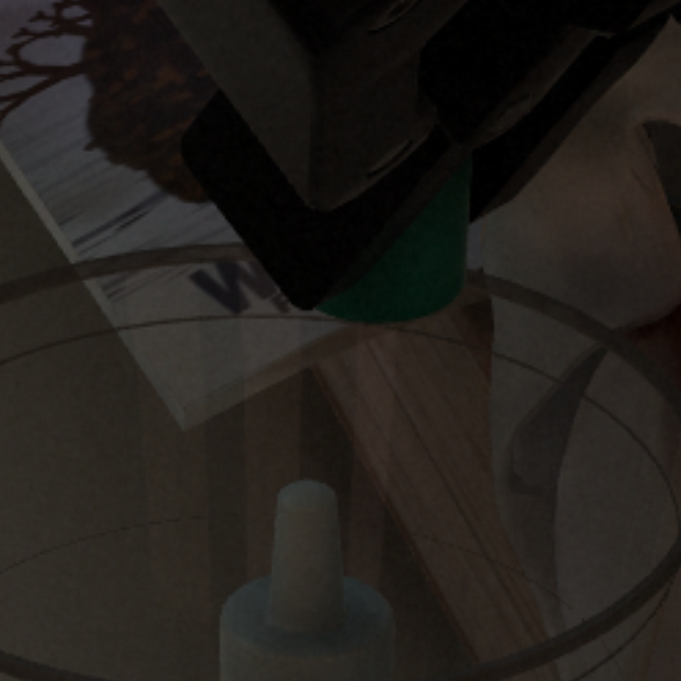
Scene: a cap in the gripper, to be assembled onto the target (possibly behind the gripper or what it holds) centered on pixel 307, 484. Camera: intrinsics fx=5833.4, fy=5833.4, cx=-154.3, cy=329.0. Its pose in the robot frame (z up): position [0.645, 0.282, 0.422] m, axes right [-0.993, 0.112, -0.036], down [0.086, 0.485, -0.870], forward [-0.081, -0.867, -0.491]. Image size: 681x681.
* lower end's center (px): (379, 284)
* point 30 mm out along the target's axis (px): (308, 227)
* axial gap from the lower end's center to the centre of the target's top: 25.6 mm
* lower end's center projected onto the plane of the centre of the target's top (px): (377, 504)

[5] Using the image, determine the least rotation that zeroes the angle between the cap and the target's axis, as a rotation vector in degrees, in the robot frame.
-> [-2, -1, 0]

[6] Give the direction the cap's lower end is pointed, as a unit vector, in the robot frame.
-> [-0.02, 0.03, -1.00]

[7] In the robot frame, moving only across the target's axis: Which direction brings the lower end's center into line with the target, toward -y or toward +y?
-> -y

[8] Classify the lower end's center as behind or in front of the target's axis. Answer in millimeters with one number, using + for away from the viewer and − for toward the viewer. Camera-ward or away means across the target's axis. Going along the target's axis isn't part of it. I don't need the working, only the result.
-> -3.8

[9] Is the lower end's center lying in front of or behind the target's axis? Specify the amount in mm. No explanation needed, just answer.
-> 3.8 mm in front

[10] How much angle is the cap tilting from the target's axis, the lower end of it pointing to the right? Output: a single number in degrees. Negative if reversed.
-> +1

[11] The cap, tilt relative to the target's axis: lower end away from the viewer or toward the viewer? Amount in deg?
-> 1 degree toward
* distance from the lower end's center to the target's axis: 8.1 mm
